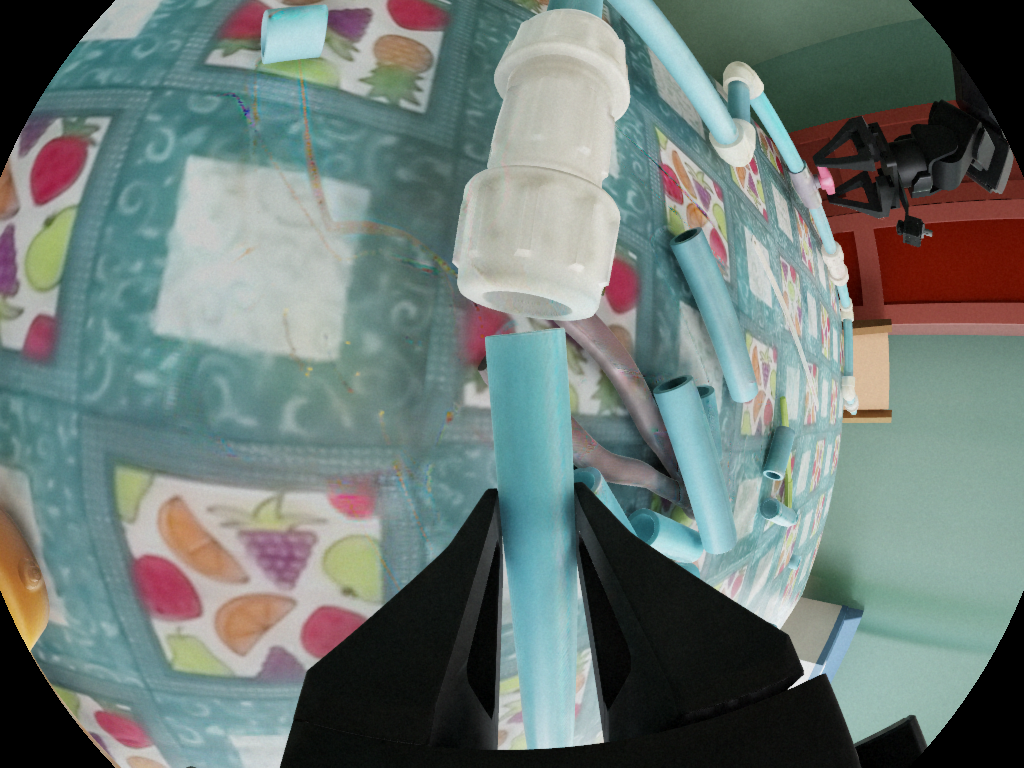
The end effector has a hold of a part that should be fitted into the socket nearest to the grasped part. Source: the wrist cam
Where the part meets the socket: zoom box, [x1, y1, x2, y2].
[360, 170, 800, 610]
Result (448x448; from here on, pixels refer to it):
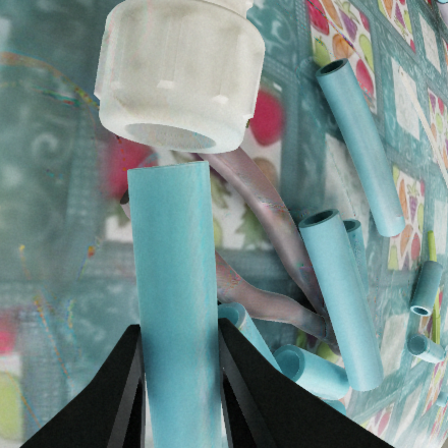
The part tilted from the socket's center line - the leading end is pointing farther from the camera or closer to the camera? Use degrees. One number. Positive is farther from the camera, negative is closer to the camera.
-7
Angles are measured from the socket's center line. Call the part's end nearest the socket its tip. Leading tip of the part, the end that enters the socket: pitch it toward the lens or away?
Away
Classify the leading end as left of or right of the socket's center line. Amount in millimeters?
Right, 0.5 mm
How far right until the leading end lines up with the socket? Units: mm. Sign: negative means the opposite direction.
-0.5
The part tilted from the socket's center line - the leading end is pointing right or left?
Left
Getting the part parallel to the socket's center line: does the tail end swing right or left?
Left
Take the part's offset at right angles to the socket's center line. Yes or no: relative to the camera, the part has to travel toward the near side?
Yes
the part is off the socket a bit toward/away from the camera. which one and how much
away, 6.2 mm
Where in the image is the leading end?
(167, 162)
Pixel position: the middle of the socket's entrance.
(169, 137)
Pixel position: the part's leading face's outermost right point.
(208, 159)
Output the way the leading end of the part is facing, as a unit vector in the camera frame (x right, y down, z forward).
[-0.08, -0.99, -0.11]
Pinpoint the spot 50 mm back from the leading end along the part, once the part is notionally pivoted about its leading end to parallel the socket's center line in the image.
(134, 351)
